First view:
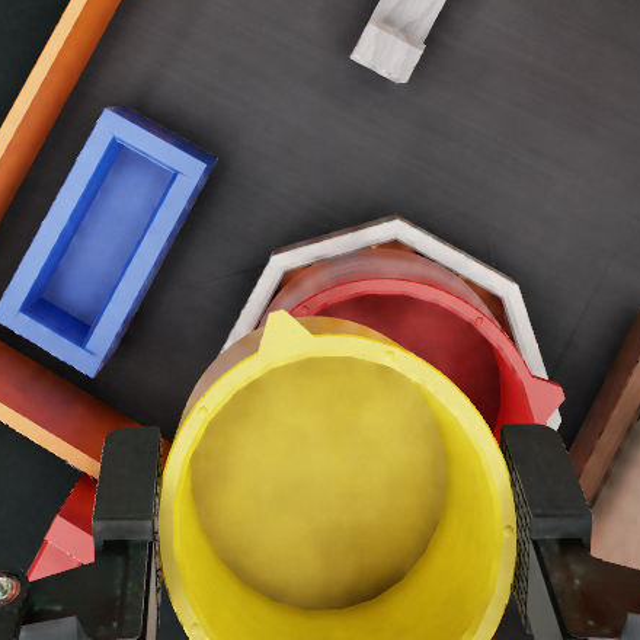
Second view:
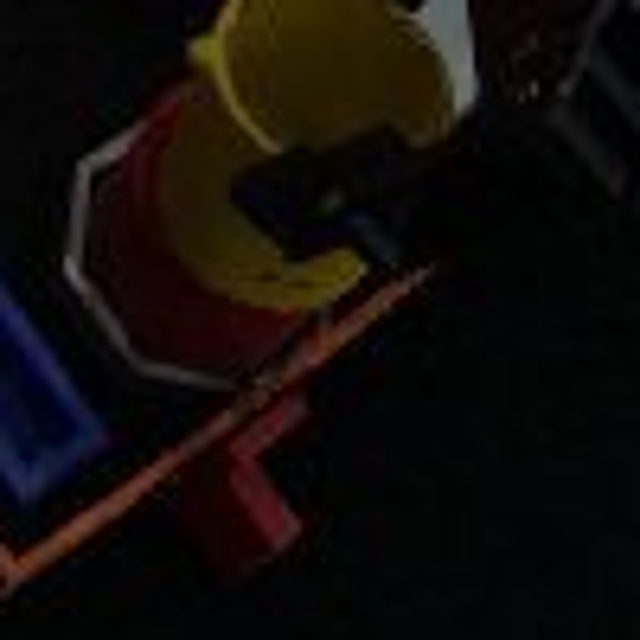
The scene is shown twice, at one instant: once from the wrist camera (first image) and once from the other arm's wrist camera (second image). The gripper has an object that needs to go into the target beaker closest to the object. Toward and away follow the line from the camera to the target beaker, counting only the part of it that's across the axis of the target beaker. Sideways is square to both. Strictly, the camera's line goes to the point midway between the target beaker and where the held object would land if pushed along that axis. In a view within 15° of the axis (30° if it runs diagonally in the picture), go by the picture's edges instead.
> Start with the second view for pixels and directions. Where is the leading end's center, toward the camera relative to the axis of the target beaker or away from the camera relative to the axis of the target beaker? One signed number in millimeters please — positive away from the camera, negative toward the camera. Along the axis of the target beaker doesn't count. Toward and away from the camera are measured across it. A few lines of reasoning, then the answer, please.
The second view: leading end at (268, 205), target beaker at (256, 188)
The first view: leading end at (316, 465), target beaker at (388, 439)
Let g be the gap along the axis, d the offset away from the second view's camera, and s the offset downward in the second view
s ≈ 4.2 mm
In the second view it looks -1.1 mm out along the axis: 0.58 g + 0.81 d - 0.01 s = -1.1
In the first view it looks -12.5 mm across the axis (right is positive): 0.9 d - 0.43 s = -12.5
Solving: g = 14.8 mm, d = -11.9 mm
Answer: -11.9

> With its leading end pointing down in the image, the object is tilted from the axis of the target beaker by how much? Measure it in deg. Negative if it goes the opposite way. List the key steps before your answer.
Leading end at (268, 205)
30 mm back along its center line: (314, 115)
If it were straight, that would be at (329, 133)
The difference has a component of 22.5 px up in the image
At about 5.3 px/mm, that's 22.5 / 5.3 = 4.2 mm
Its back end leans asin(4.2 / 30) = 8° that way, so its leading end points down in the image
Answer: 8

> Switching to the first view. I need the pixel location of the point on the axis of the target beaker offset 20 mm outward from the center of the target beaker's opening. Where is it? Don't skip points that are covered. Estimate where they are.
(394, 474)

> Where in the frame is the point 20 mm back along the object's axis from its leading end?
(325, 489)

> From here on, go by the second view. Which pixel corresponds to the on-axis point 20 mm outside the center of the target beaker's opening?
(293, 142)

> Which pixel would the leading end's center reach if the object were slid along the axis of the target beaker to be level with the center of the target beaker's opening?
(240, 237)

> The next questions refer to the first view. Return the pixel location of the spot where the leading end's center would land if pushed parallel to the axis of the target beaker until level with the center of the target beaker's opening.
(317, 440)

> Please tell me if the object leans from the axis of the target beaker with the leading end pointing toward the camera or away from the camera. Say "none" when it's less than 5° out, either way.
Away

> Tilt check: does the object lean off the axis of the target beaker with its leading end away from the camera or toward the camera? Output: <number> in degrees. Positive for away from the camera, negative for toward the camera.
7
